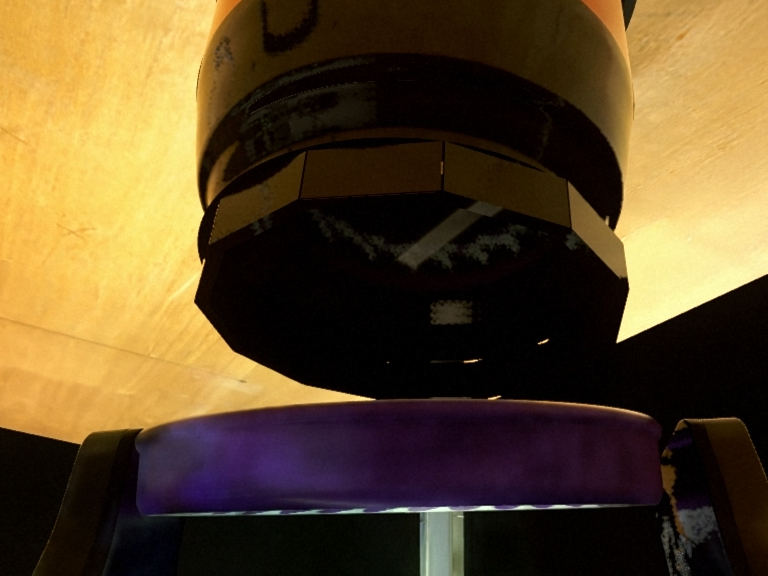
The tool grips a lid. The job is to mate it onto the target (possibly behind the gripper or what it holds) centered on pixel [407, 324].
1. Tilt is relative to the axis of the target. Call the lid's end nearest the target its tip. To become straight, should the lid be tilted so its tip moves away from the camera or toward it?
It should be tilted so its tip moves away from the camera.
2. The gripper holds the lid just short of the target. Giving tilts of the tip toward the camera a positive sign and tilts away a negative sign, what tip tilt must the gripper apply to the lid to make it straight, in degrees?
-13°
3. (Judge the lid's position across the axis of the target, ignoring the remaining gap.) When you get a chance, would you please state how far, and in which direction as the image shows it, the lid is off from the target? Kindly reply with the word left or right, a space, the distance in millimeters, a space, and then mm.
left 1 mm
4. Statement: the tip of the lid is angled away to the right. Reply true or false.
false
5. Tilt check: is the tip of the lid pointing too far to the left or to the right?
left
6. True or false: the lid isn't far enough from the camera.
False
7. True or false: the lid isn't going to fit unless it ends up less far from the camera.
True
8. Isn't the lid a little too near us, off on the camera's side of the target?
No
